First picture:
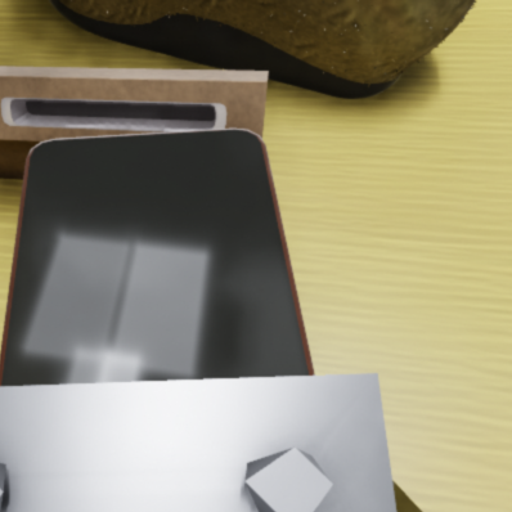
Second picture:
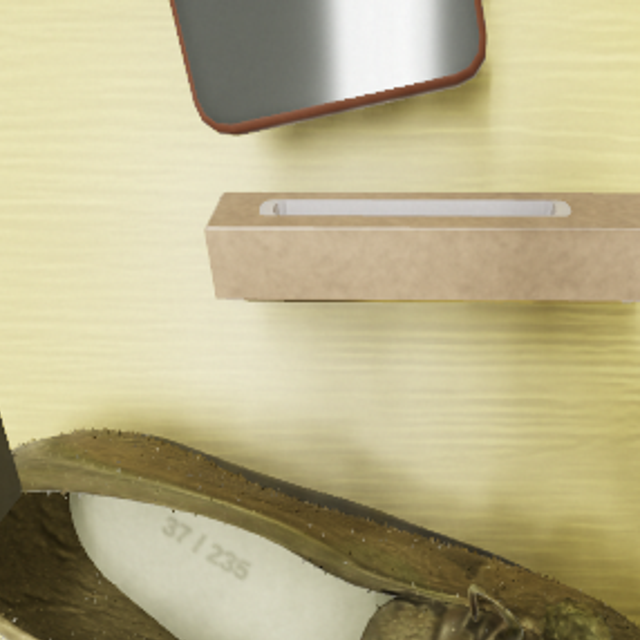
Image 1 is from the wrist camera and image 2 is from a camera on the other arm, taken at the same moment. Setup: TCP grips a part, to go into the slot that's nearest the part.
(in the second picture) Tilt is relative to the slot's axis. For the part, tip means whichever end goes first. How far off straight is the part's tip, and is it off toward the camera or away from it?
26.2°, toward the camera

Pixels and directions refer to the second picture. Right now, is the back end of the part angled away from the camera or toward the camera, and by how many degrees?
Away from the camera, 26.2 degrees

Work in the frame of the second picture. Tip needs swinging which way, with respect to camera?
Away from the camera.

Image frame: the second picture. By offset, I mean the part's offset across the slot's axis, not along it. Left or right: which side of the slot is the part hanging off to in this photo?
left

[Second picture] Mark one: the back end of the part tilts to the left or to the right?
left

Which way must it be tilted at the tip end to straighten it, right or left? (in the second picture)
left

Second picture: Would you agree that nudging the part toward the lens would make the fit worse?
No

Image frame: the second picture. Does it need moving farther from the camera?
No.

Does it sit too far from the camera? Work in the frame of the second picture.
Yes.
